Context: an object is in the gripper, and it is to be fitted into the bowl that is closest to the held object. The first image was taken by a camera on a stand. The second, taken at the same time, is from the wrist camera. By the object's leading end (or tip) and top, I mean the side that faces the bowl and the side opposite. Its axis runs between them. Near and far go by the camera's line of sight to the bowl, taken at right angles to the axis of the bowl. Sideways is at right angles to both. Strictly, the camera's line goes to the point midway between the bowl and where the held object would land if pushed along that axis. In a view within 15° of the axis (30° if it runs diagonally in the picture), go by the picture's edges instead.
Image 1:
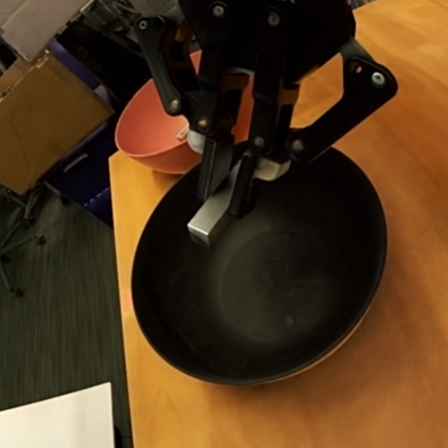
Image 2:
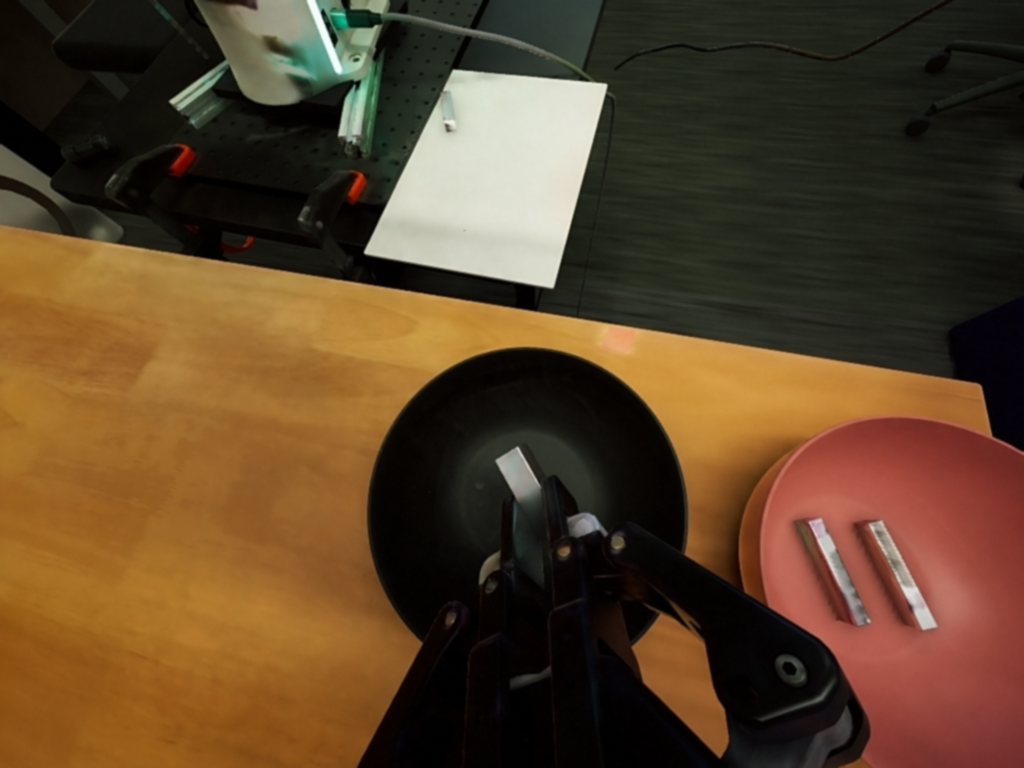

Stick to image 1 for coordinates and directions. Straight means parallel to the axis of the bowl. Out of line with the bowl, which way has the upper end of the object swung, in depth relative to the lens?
Toward the lens
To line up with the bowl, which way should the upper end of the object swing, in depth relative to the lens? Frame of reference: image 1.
Away from the lens
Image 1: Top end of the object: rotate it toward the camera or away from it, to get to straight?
Away
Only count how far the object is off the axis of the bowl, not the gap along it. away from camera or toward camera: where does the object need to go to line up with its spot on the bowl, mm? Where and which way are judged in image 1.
toward camera, 11.2 mm
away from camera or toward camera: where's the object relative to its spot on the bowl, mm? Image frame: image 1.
away from camera, 11.2 mm
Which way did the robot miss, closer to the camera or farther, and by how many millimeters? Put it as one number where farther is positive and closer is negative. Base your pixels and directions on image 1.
+11.2 mm
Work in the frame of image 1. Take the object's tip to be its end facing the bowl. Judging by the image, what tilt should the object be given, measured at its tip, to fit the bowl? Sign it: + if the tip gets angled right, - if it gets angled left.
18.6°
